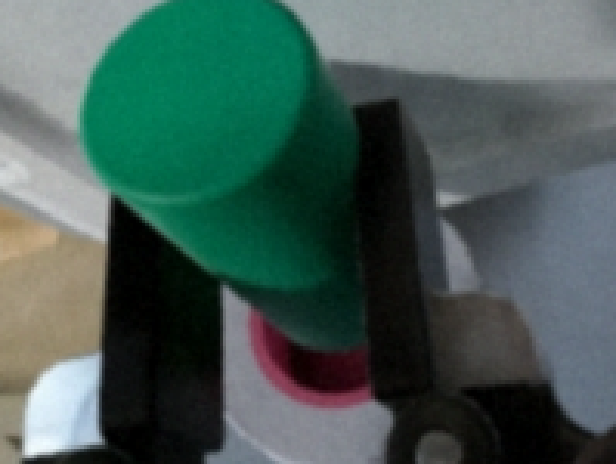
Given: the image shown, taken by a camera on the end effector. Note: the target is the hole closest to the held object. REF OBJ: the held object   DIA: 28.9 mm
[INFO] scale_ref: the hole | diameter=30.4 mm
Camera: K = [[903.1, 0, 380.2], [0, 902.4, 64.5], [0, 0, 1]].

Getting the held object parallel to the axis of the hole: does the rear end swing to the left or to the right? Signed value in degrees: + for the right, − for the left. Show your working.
Leading end at (341,266)
50 mm back along its center line: (230,132)
If it were straight, that would be at (254,118)
The difference has a component of 23.9 px to the left
At about 7.85 px/mm, that's 23.9 / 7.85 = 3.0 mm
Its rear end leans asin(3.0 / 50) = 3° that way, so its leading end points to the right
So: 3
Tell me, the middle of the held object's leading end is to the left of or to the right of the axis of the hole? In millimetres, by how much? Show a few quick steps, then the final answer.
Leading end at (341,266), hole at (338,311)
Gap along the axis ≈ 23.6 mm
Pushed straight in, it lands at (368,312)
Its miss has a component of 29.9 px to the right
Scale that way ≈ 5.15 px/mm
Offset = 29.9 / 5.15 = 5.8 mm
So: Right, 5.8 mm
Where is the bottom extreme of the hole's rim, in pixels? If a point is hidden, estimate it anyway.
(336,393)
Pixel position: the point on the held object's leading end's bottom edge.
(340,353)
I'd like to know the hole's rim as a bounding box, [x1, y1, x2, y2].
[262, 236, 416, 393]
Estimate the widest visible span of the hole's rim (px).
162 px
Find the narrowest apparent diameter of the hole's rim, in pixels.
149 px
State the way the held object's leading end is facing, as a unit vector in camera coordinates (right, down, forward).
[0.24, 0.51, 0.82]
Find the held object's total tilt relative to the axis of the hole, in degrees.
4 deg
